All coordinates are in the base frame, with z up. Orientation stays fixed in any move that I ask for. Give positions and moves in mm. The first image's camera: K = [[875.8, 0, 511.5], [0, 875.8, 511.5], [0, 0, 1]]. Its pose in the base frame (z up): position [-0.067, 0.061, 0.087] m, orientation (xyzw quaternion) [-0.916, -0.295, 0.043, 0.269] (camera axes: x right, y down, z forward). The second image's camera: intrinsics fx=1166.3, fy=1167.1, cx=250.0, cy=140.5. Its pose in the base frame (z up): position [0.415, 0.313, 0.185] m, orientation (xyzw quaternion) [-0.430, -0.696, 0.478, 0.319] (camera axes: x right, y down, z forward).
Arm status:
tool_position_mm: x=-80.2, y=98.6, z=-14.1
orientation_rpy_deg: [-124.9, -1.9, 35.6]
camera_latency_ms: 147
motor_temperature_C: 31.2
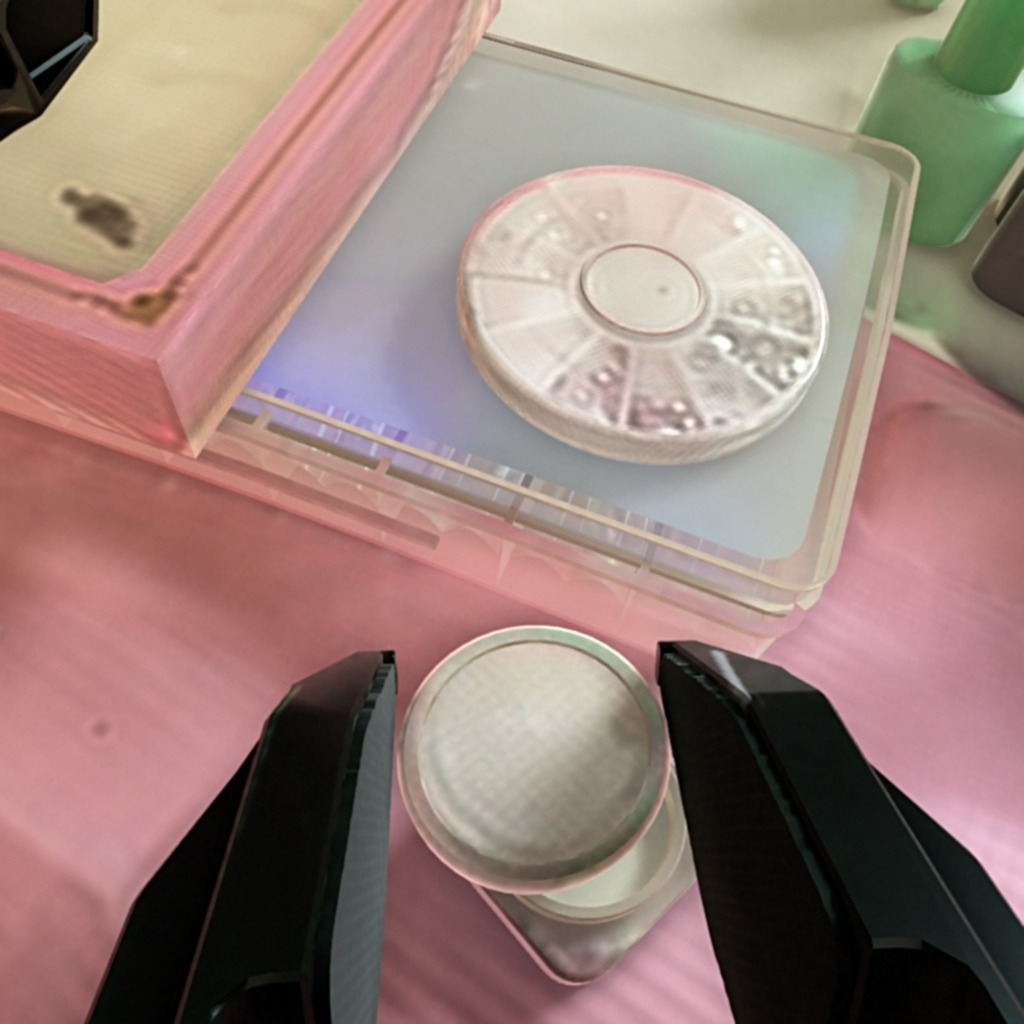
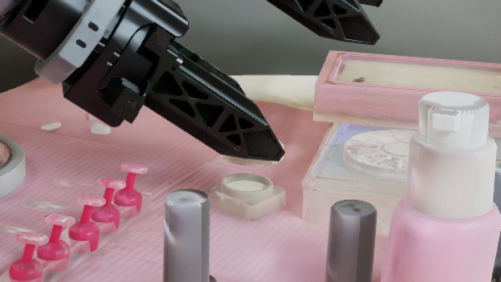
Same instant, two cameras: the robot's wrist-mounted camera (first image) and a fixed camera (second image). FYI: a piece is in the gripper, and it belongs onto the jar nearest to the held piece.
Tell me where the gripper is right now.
x=-80.2, y=98.6, z=-14.1
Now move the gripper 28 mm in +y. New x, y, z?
x=-80.2, y=126.6, z=-14.1
